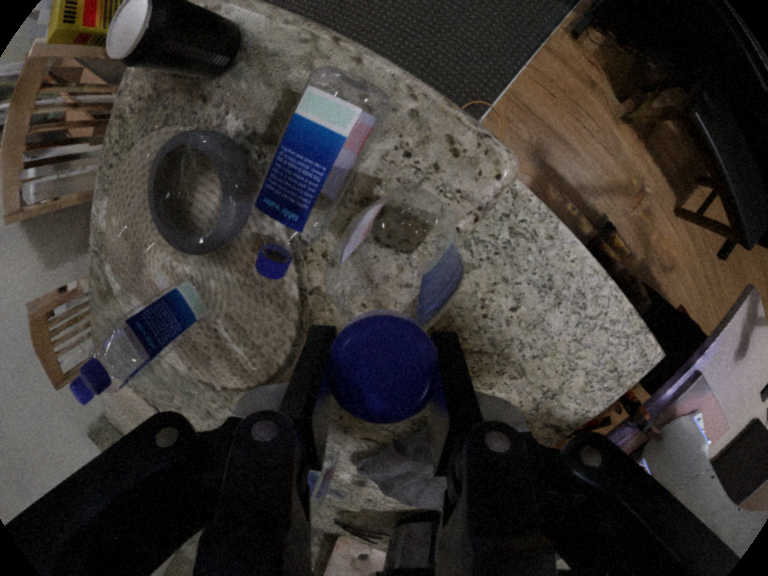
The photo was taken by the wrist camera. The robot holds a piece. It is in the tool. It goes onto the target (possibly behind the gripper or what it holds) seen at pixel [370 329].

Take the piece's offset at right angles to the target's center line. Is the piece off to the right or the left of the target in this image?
The right
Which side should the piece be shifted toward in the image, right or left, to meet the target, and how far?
Left, 7 mm
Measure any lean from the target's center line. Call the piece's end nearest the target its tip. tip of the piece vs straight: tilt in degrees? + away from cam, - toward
+26°
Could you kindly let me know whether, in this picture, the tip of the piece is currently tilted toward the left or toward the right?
The tip is tilted toward the left.
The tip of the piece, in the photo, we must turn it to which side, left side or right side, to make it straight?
right
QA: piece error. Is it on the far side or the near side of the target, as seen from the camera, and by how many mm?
Far side, 1 mm
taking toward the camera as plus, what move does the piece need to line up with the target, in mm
+1 mm
